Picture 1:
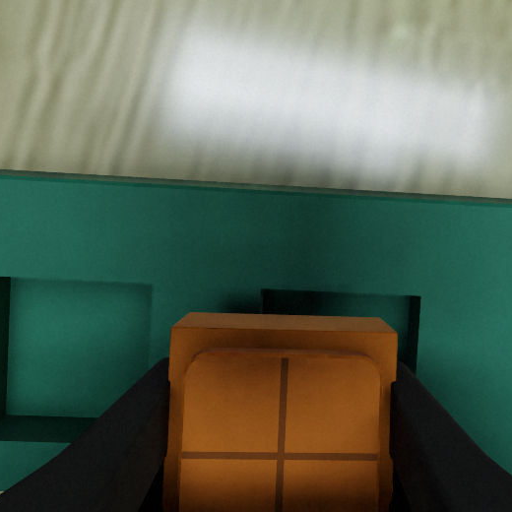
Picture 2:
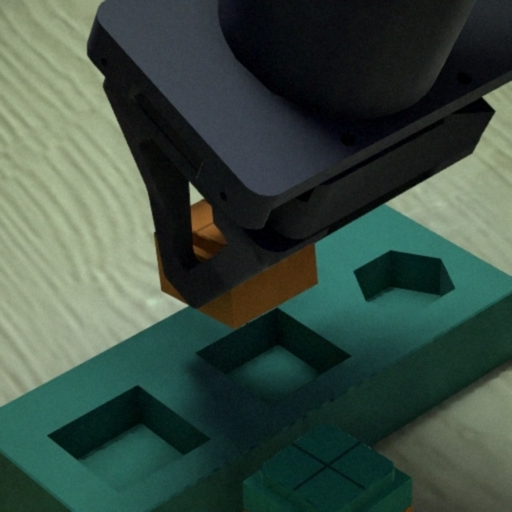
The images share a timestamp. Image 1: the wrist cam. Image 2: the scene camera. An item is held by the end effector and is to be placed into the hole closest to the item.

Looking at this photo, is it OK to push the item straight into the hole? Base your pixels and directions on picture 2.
No. Tilt the item's tail end 3° right and 5° toward the camera, pivoting on its leading end. Move the item 9 mm right and 6 mm away from the camera. Then push it straight in.
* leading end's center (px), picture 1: (281, 412)
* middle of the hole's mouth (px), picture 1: (336, 372)
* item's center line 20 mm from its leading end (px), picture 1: (281, 447)
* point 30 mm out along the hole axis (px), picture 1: (345, 425)
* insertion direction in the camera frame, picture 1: [-0.07, -0.06, 1.00]
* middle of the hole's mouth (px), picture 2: (273, 354)
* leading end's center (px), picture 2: (239, 287)
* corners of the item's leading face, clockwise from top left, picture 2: (160, 291), (243, 247), (318, 283), (234, 329)
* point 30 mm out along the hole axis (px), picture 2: (270, 271)
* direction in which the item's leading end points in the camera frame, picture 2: [0.09, 0.86, 0.50]
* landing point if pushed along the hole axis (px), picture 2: (242, 367)
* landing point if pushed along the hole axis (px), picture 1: (285, 362)
